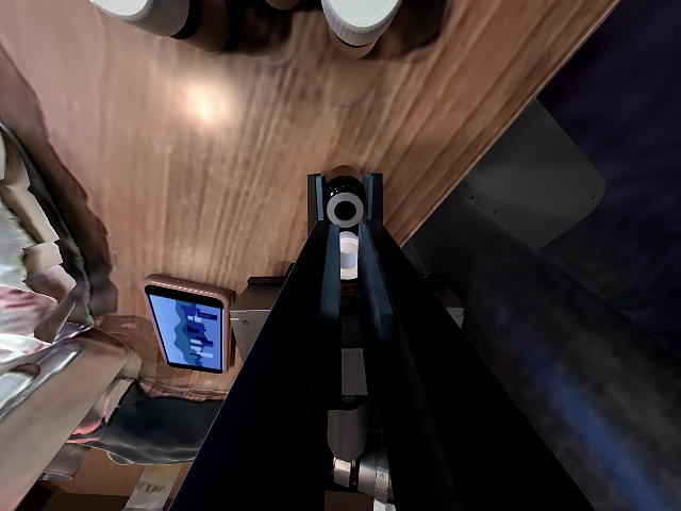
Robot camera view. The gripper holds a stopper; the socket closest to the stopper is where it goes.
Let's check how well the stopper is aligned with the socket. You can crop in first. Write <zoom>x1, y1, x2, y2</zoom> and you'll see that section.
<zoom>300, 170, 410, 280</zoom>
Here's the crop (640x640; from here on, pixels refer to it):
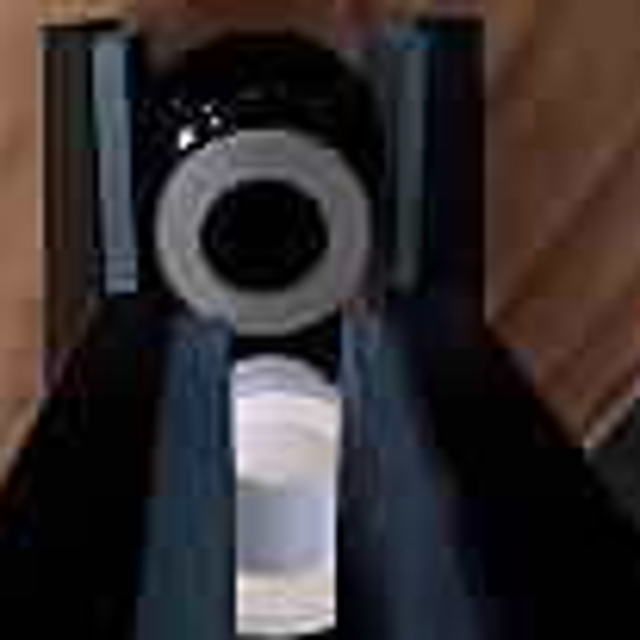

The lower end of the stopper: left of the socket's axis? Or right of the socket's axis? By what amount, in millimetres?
Left, 0.3 mm

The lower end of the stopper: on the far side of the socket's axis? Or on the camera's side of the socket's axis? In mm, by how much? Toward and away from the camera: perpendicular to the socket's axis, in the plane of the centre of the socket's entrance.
Camera's side, 0.1 mm

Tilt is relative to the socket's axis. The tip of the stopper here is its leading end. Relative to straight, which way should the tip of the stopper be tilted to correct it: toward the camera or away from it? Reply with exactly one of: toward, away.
toward
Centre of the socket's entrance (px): (264, 241)
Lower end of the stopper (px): (268, 423)
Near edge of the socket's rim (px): (262, 180)
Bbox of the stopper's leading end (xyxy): [193, 354, 344, 487]
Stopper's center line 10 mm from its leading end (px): (273, 502)
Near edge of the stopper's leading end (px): (265, 354)
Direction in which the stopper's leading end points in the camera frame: [-0.01, -0.52, 0.85]
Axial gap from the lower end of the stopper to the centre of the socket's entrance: 29.7 mm
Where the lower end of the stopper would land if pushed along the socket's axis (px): (261, 240)
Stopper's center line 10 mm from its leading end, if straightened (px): (272, 512)
